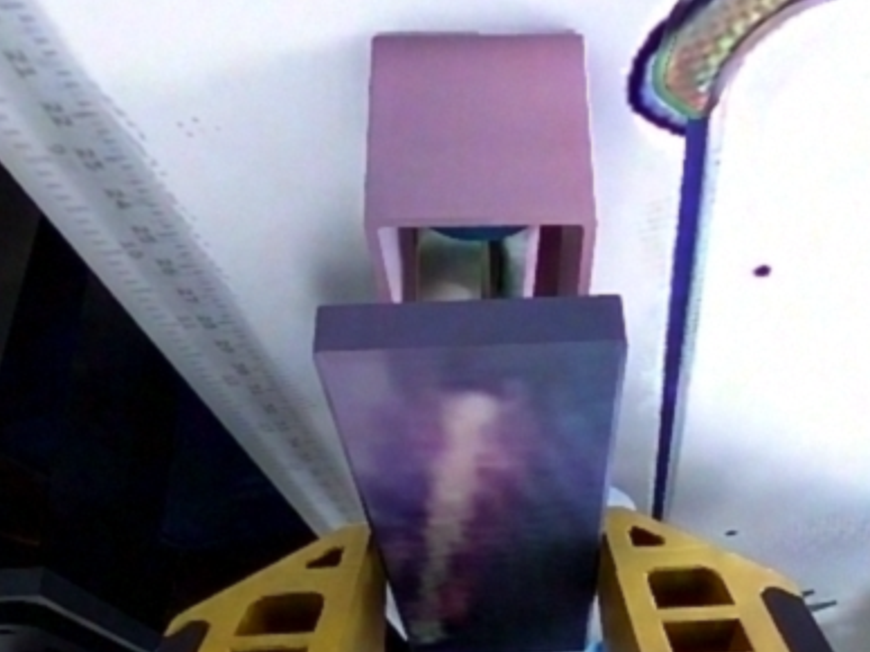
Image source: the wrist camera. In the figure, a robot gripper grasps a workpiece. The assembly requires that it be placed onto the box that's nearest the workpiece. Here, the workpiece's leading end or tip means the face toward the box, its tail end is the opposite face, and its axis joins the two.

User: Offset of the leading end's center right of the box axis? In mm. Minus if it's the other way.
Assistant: -0.4
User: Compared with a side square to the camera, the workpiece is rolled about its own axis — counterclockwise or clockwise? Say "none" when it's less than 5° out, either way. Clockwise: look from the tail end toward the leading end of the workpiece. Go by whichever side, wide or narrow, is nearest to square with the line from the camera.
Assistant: none
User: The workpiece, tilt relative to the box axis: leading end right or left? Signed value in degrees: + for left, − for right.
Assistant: 0.7
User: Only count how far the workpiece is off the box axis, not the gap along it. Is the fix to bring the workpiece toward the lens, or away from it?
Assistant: Away from the lens, 10.2 mm.
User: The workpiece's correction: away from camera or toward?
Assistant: Away from the camera.
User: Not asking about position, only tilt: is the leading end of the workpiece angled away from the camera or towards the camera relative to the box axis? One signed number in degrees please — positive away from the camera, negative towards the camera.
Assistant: 6.9
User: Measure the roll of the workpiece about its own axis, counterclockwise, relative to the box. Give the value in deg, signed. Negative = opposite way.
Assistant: 0.8
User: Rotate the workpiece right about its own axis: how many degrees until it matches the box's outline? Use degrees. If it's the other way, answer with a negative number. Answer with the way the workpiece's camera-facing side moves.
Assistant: 0.8
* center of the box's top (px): (489, 390)
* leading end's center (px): (489, 507)
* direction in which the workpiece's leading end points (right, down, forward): [-0.05, -0.88, 0.48]
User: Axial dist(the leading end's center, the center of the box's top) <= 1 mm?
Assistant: no
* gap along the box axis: 28.3 mm
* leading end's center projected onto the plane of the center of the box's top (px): (486, 360)
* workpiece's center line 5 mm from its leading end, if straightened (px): (489, 535)
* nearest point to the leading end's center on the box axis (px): (491, 530)
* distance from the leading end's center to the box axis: 10.3 mm
